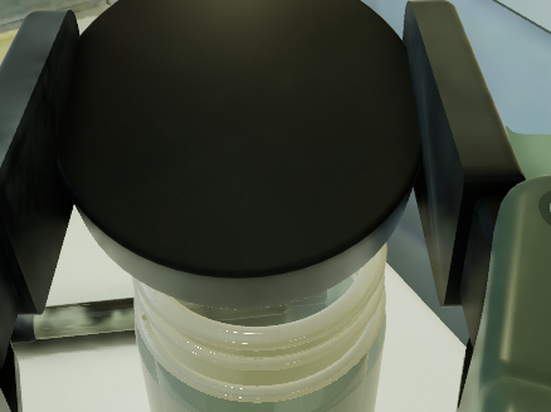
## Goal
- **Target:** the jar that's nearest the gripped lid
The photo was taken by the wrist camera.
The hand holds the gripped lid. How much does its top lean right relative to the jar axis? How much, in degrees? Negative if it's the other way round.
0

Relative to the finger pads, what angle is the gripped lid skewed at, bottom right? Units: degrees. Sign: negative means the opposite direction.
-1

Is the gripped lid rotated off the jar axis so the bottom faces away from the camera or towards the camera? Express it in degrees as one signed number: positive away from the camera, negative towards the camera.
20

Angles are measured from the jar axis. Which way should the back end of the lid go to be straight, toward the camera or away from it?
Away from the camera, by 20°.

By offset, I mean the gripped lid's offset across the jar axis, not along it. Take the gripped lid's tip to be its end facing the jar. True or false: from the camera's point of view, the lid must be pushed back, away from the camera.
True
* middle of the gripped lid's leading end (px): (241, 145)
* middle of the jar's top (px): (257, 233)
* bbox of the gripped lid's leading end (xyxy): [69, 16, 413, 309]
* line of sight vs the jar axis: 43 deg
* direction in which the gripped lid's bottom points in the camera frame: [0.01, 0.54, 0.84]
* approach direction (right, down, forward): [0.03, 0.79, 0.61]
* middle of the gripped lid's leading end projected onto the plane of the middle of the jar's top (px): (246, 245)
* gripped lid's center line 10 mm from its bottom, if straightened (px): (238, 91)
